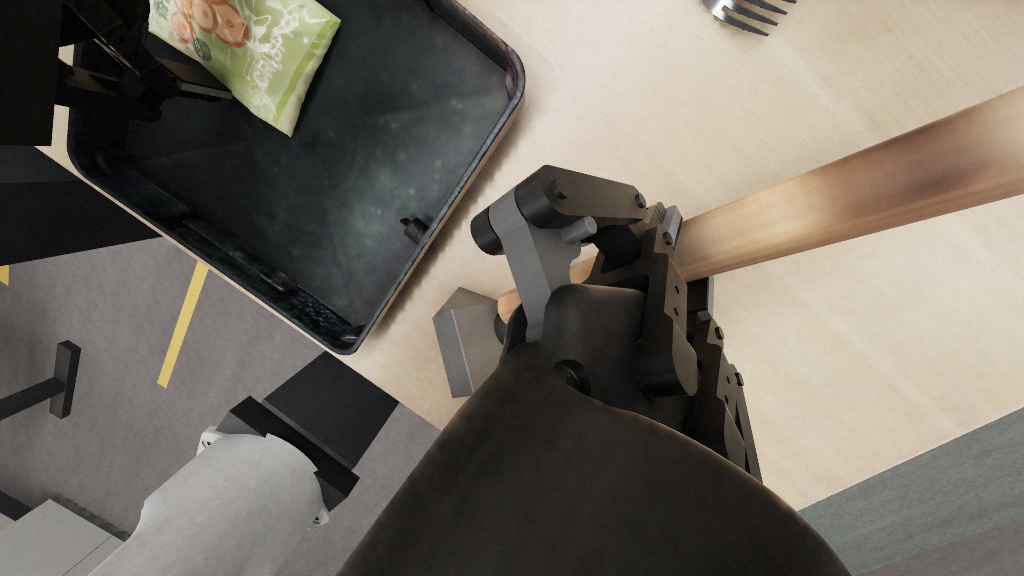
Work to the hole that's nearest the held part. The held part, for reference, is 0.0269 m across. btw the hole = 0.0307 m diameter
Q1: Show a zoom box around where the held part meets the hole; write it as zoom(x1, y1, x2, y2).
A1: zoom(420, 230, 560, 370)
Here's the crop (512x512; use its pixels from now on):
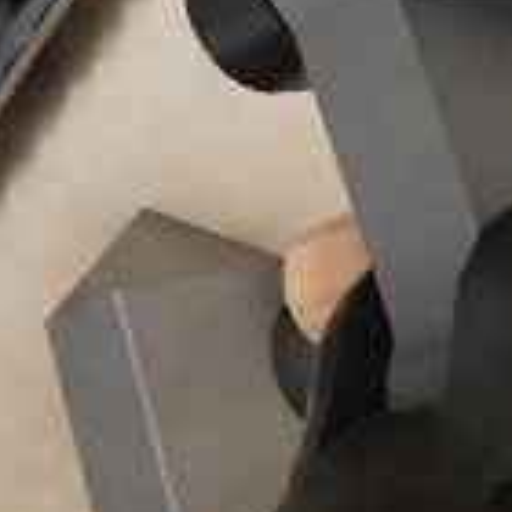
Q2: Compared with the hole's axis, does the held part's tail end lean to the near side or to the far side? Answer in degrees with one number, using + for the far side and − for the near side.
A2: -3.7
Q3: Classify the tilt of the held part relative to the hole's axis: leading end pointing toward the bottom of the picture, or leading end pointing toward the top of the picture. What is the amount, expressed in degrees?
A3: Up, 2.1 degrees
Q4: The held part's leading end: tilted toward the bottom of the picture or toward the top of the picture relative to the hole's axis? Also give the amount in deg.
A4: Up, 2.1 degrees
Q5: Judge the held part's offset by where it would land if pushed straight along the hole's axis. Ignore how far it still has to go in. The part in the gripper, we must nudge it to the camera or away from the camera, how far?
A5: Away from the camera, 2.4 mm.
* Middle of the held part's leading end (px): (330, 290)
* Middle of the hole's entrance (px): (326, 360)
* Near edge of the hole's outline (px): (275, 380)
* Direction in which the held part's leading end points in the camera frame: [-0.64, 0.26, 0.72]
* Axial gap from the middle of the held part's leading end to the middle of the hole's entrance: 10.2 mm
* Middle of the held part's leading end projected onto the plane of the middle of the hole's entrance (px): (298, 303)
